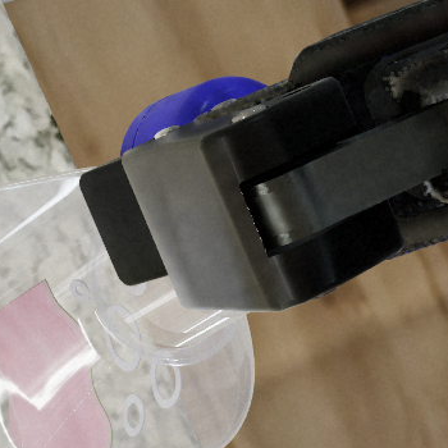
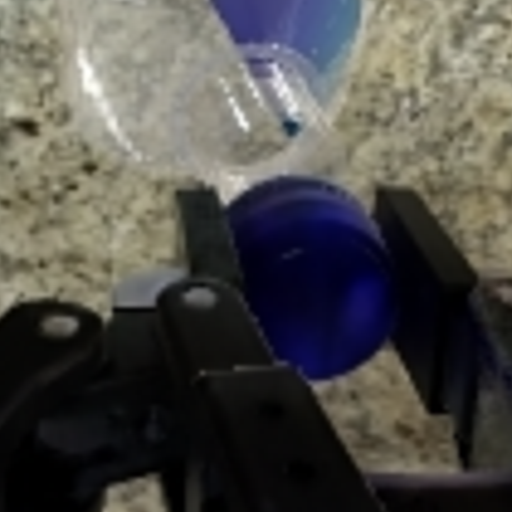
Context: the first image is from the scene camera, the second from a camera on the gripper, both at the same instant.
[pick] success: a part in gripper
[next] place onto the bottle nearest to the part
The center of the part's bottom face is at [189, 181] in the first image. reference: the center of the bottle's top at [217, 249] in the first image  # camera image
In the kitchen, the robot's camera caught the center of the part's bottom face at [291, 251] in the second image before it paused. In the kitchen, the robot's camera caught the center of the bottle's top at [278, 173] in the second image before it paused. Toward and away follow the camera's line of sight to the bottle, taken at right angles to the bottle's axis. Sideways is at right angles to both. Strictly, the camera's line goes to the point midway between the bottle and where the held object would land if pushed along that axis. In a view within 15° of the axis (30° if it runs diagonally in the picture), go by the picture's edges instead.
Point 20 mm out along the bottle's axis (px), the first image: [269, 215]
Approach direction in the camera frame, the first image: [-0.45, 0.30, 0.84]
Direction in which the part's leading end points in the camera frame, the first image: [-0.58, 0.22, 0.78]
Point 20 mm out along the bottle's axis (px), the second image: [312, 240]
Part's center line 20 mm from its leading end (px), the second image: [315, 314]
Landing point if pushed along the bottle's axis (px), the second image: [282, 232]
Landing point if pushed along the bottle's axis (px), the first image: [175, 191]

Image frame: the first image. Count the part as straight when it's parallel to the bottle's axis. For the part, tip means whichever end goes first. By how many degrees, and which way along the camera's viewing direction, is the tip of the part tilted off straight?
5° toward the camera

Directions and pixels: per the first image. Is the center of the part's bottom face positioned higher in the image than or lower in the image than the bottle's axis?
Higher

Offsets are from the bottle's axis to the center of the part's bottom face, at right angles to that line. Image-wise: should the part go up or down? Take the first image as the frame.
Down

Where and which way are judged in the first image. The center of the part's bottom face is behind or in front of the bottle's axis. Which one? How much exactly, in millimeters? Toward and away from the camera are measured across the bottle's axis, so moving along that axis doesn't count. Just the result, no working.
In front, 0.5 mm

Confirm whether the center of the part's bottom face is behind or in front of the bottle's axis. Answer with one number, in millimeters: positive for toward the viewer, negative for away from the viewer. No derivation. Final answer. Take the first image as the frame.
0.5
